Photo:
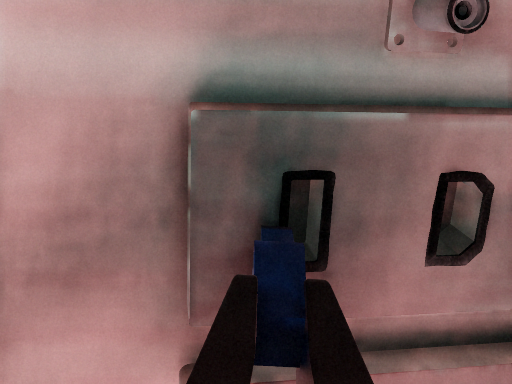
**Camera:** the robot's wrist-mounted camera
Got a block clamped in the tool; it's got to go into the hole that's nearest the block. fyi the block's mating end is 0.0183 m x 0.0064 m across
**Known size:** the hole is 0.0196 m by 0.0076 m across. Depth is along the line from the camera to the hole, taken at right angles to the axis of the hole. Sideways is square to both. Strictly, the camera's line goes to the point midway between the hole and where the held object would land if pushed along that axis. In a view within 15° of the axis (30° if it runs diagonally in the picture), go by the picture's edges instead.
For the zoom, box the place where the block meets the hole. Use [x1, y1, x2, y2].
[130, 84, 430, 384]
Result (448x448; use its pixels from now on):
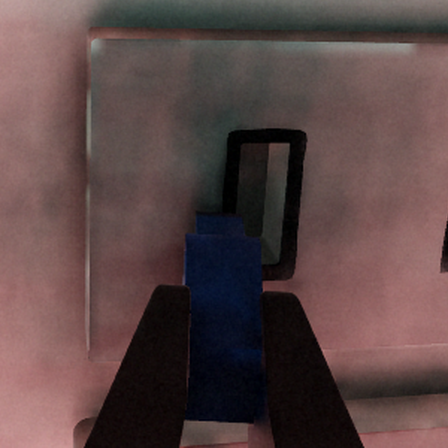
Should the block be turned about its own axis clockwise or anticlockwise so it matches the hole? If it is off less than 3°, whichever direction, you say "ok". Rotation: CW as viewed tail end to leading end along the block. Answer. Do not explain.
ok
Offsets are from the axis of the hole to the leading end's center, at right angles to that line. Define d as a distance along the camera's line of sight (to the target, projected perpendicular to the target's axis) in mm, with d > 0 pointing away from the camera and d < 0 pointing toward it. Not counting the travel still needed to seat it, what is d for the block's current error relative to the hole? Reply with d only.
3
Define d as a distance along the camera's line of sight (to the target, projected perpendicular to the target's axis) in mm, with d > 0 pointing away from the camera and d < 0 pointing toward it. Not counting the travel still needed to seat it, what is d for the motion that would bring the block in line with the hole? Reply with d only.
-3
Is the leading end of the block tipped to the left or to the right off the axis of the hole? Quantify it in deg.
9° right
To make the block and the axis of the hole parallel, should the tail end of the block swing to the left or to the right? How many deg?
9° right
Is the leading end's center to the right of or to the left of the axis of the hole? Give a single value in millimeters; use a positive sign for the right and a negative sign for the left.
-10
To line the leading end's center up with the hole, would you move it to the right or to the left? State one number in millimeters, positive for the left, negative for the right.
-10
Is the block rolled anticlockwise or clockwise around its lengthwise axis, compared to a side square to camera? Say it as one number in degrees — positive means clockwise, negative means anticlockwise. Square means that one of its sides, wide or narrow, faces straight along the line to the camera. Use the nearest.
7
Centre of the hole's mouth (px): (261, 206)
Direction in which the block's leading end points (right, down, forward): [0.00, -0.34, 0.94]
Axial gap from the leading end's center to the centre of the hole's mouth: 5 mm
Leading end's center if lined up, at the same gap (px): (269, 218)
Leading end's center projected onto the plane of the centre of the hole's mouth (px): (207, 257)
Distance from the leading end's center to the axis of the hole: 11 mm
